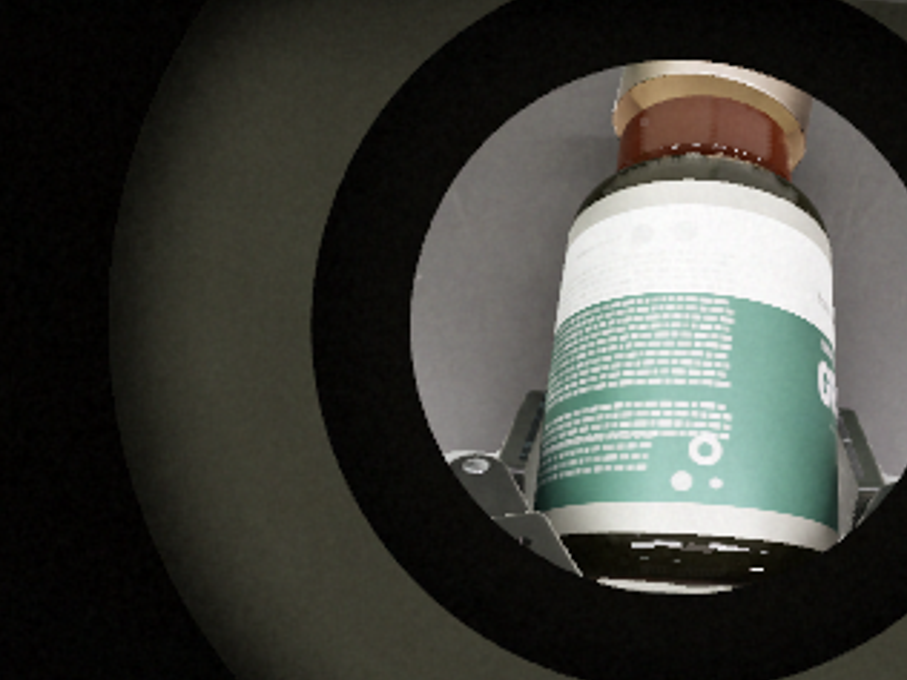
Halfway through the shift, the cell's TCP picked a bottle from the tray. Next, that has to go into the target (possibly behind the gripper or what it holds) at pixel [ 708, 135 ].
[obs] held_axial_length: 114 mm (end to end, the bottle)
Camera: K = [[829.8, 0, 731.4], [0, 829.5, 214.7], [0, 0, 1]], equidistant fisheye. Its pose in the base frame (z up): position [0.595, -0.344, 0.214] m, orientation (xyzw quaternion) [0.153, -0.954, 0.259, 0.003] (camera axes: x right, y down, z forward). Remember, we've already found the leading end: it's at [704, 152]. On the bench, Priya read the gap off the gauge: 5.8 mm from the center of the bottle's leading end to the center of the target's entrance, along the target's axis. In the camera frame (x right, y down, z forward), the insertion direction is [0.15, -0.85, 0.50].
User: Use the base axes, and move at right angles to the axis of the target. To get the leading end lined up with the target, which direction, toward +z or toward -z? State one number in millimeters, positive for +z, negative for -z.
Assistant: 0
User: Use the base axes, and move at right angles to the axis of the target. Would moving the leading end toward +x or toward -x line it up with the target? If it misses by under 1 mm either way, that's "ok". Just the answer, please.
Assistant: ok
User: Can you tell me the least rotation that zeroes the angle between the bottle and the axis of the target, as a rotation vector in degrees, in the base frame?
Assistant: [-4, -1, -7]
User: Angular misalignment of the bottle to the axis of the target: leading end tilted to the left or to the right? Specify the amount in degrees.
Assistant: Left, 6 degrees
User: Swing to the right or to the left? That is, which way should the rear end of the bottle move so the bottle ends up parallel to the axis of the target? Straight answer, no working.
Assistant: Left
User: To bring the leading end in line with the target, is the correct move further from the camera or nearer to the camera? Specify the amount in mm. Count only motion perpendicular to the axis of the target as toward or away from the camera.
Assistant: 0 mm
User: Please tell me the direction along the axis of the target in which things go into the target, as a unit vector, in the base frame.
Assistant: [0.15, -0.99, 0.00]
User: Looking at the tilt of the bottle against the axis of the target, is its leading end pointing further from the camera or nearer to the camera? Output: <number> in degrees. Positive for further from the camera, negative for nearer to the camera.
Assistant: 5
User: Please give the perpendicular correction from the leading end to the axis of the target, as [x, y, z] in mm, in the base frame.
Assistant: [0.0, 0.0, -0.2]
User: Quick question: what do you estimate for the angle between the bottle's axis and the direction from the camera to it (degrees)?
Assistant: 52 degrees
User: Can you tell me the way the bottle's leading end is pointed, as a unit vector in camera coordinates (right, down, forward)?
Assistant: [0.03, -0.83, 0.56]
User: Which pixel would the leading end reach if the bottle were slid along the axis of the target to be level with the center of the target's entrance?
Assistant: [708, 135]
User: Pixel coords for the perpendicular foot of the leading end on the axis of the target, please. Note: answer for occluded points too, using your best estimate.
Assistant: [704, 153]
